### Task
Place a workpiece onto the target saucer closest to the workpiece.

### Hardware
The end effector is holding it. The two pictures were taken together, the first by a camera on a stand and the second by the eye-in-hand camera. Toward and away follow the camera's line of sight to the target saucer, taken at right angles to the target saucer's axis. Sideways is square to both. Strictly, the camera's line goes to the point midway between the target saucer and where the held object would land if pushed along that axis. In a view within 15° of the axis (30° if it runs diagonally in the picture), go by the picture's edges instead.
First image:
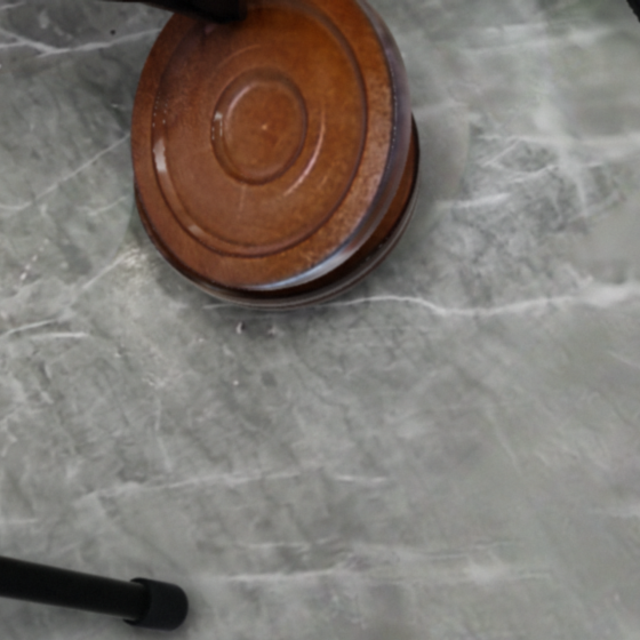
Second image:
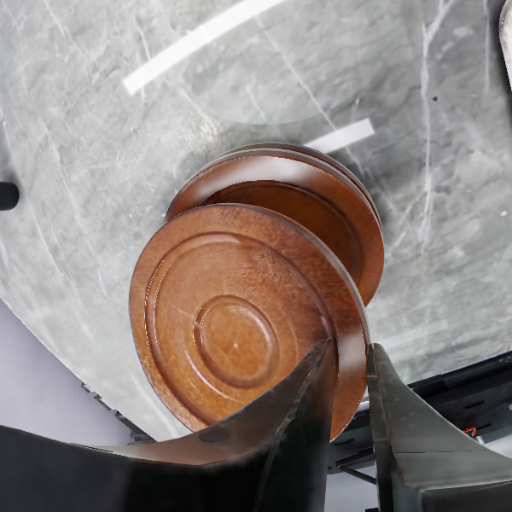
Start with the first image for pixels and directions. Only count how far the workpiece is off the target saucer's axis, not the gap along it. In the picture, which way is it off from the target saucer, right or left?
right

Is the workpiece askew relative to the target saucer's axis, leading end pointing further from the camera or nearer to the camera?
further

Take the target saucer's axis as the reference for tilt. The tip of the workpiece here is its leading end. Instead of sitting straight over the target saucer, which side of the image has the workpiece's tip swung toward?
Right

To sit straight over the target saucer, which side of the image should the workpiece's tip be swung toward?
Left

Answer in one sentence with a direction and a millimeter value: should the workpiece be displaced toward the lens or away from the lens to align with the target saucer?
It should be displaced 10.0 mm away from the lens.

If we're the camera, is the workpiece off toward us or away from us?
toward us

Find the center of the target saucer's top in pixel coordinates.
(272, 161)

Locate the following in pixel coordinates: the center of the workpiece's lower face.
(271, 130)

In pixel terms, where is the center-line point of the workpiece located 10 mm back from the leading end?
(255, 127)

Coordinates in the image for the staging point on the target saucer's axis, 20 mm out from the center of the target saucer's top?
(261, 138)

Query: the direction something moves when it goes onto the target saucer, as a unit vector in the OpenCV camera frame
[0.23, 0.29, 0.93]

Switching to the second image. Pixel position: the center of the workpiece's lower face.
(242, 337)

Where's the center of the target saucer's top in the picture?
(269, 264)

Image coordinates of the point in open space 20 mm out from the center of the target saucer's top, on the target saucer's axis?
(263, 290)

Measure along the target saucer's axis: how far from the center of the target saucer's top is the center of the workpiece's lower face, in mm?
41.2 mm

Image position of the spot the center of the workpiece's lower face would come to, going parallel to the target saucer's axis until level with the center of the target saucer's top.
(256, 277)

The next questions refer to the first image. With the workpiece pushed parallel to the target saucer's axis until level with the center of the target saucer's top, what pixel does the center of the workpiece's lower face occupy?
(292, 177)

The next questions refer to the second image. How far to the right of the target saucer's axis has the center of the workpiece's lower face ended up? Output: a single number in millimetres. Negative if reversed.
-4.8
